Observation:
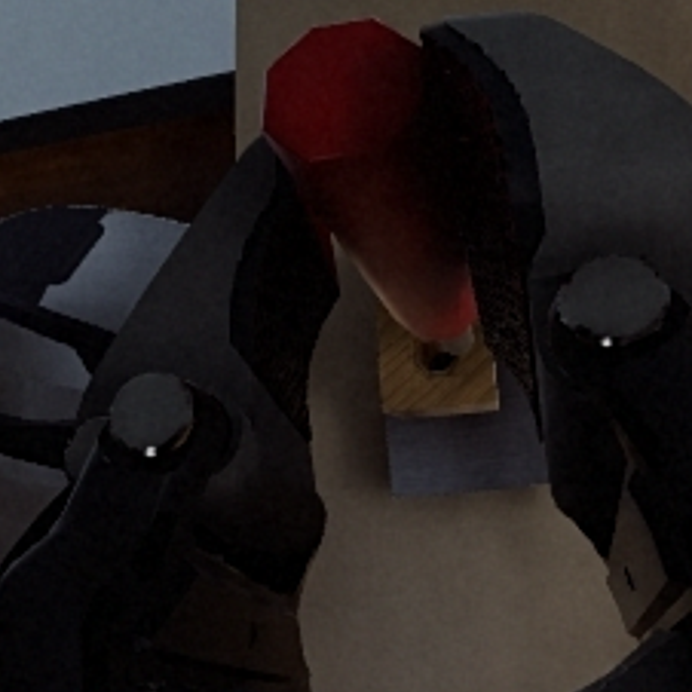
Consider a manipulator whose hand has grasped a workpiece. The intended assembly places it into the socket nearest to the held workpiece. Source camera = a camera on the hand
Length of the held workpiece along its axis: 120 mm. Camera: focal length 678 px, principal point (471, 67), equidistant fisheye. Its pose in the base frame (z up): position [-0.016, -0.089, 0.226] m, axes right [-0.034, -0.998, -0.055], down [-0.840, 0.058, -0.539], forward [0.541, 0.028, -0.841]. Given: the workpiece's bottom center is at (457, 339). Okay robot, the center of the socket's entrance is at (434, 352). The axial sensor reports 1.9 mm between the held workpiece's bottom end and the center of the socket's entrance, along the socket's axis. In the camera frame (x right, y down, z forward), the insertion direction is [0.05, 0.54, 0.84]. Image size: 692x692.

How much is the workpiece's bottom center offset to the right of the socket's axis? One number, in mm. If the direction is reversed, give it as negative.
6
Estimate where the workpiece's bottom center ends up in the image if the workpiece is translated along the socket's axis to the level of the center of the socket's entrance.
(458, 341)
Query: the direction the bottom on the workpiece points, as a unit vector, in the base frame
[-0.05, -0.03, -1.00]
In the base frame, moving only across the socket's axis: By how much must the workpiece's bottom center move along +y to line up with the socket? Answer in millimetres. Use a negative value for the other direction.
6
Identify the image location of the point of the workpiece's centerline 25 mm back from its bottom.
(446, 316)
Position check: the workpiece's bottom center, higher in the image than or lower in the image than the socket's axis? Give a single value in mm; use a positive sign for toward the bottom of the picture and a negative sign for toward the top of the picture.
-3
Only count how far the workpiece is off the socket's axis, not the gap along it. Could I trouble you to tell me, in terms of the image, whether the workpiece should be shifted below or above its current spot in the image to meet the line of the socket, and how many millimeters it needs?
Below, 3 mm
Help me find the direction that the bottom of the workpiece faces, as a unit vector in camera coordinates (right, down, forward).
[0.08, 0.58, 0.81]
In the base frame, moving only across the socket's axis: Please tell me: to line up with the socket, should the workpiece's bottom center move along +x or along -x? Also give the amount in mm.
3 mm -x
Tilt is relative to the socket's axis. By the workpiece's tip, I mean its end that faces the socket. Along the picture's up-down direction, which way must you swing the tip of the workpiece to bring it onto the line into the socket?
Upward
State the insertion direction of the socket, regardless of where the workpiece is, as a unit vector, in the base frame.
[0.00, 0.00, -1.00]
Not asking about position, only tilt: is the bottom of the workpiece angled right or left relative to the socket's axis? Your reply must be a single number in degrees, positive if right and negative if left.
2
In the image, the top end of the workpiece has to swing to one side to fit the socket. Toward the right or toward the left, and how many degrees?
Toward the right, 2°
